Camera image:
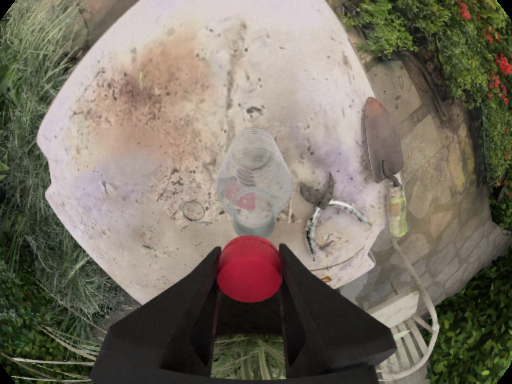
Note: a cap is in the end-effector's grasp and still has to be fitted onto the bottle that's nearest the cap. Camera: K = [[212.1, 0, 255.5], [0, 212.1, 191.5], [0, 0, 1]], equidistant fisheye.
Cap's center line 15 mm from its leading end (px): (249, 278)
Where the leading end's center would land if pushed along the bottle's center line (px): (250, 237)
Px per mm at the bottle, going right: 1.7
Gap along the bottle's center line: 20 mm

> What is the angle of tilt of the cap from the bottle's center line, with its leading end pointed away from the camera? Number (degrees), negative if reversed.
+5

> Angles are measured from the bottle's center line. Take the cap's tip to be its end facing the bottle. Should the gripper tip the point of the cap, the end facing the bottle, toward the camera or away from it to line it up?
Toward the camera
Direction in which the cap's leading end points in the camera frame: [0.00, -0.35, 0.94]
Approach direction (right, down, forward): [-0.01, -0.43, 0.90]
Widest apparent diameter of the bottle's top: 42 px
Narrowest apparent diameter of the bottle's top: 35 px
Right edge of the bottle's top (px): (275, 224)
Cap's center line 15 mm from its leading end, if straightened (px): (249, 280)
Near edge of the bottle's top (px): (254, 206)

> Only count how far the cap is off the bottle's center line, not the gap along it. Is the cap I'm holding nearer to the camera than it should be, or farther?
It's farther than it should be.
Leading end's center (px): (250, 259)
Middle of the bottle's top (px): (253, 224)
